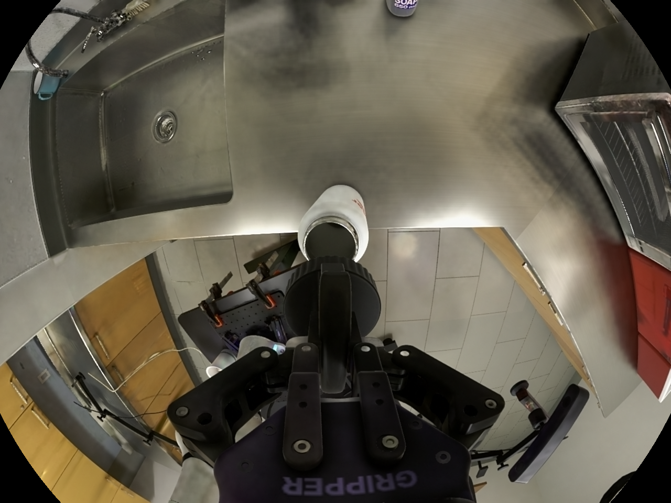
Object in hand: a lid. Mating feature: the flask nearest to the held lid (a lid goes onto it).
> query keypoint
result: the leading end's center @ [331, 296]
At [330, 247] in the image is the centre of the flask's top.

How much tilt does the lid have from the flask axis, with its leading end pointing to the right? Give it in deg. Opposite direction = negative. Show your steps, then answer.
Leading end at [331, 296]
50 mm back along its center line: [331, 340]
If it were straight, that would be at [324, 338]
The difference has a component of 8.0 px to the right
At about 1.68 px/mm, that's 8.0 / 1.68 = 4.8 mm
Its tail end leans asin(4.8 / 50) = 6° that way, so its leading end points to the left
=> -6
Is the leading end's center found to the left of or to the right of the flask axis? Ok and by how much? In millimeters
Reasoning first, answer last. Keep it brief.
Leading end at [331, 296], flask at [330, 247]
Gap along the axis ≈ 102.1 mm
Pushed straight on, it lands at [339, 248]
Its miss has a component of 9.5 px to the right
Scale that way ≈ 0.89 px/mm
Offset = 9.5 / 0.89 = 10.7 mm
=> right, 10.7 mm
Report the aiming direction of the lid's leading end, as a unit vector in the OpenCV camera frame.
[-0.02, -0.38, 0.93]
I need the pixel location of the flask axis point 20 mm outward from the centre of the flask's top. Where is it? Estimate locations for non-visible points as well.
[328, 253]
